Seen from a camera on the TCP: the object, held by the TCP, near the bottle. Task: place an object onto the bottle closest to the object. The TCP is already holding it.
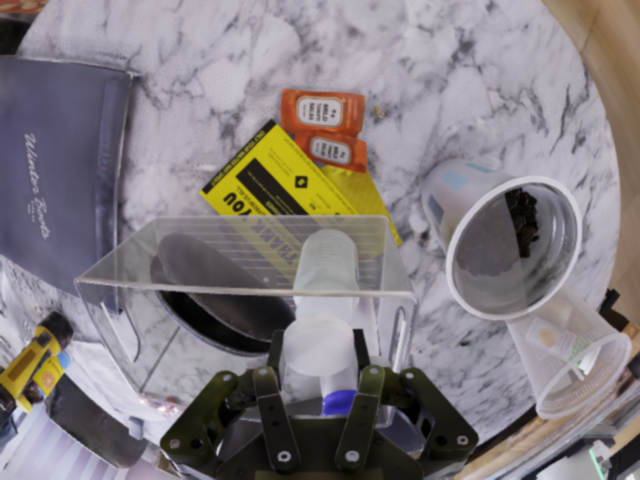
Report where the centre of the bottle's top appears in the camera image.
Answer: (323, 316)
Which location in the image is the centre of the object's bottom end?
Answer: (318, 341)
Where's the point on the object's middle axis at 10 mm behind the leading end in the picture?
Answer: (319, 352)
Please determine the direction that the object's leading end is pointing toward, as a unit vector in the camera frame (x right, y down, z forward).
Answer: [-0.02, -0.42, 0.91]
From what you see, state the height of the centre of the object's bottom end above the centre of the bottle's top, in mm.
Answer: 25.2 mm
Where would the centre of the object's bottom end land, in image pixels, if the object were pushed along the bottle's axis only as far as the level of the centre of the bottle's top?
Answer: (321, 316)
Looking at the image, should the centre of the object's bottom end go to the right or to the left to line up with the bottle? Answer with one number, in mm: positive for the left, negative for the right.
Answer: -1.9
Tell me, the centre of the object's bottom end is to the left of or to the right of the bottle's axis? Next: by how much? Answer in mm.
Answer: left, 1.9 mm
